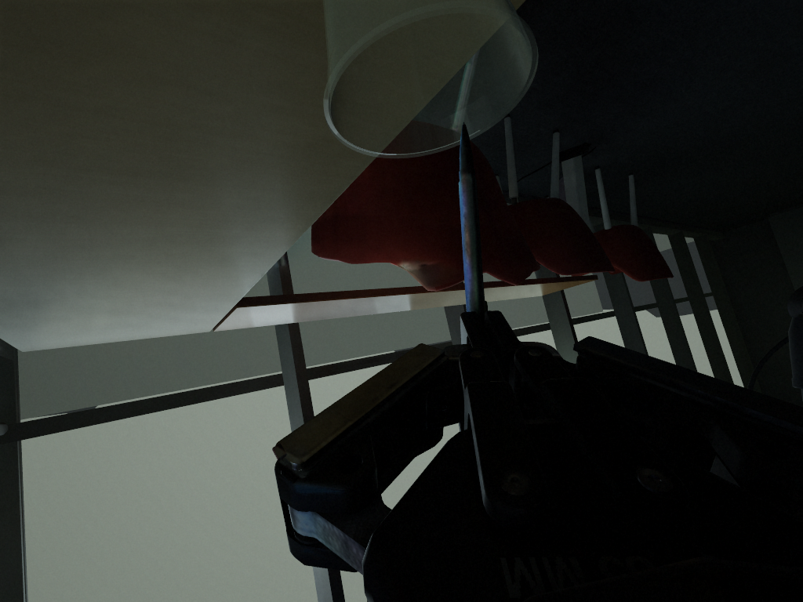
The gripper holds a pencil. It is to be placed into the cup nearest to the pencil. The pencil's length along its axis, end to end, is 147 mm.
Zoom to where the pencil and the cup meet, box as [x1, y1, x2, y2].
[190, 0, 650, 460]
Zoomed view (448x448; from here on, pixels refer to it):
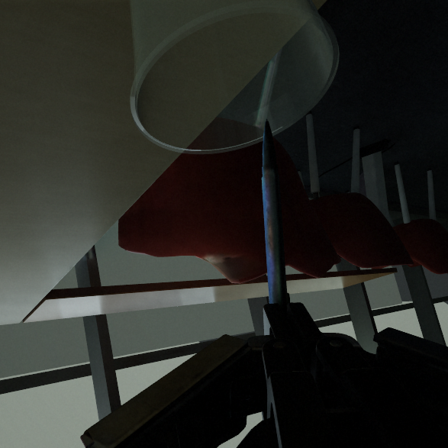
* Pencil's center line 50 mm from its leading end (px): (272, 213)
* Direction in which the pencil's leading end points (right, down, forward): [-0.04, -0.99, 0.11]

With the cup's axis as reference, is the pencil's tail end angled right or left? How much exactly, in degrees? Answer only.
Left, 9.8 deg
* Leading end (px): (266, 119)
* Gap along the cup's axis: 0.0024 m
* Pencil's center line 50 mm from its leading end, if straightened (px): (289, 210)

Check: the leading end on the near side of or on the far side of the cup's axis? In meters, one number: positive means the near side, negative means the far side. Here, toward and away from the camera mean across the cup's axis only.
-0.0213
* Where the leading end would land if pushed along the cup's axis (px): (265, 114)
